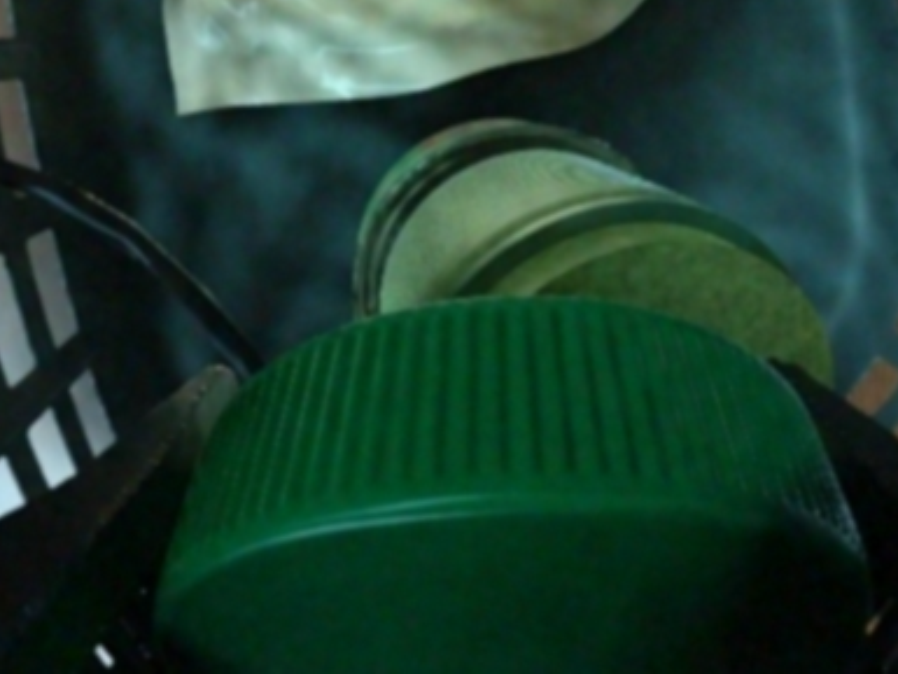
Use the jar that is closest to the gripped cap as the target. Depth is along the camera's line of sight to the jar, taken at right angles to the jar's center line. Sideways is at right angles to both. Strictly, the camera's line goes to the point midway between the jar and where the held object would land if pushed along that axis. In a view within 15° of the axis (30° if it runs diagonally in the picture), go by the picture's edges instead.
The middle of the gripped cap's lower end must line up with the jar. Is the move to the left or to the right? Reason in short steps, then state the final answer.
Leading end at (510,536), jar at (653,451)
Gap along the axis ≈ 17.6 mm
Pushed straight on, it lands at (483,457)
Its miss has a component of 151.7 px to the left
Scale that way ≈ 7.75 px/mm
Offset = 151.7 / 7.75 = 19.6 mm
Answer: right

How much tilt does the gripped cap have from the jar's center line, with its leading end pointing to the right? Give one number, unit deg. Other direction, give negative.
16

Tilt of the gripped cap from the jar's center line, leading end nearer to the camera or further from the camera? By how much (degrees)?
nearer, 13°

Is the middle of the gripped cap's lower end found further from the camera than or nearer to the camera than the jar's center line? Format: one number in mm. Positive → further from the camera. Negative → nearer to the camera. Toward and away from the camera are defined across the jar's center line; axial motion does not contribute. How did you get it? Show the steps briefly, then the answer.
Leading end at (510,536), jar at (653,451)
Gap along the axis ≈ 17.6 mm
Pushed straight on, it lands at (483,457)
Its miss has a component of 75.0 px nearer to the camera
Scale that way ≈ 6.21 px/mm
Offset = 75.0 / 6.21 = 12.1 mm
Answer: -12.1
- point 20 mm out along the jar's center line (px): (716,531)
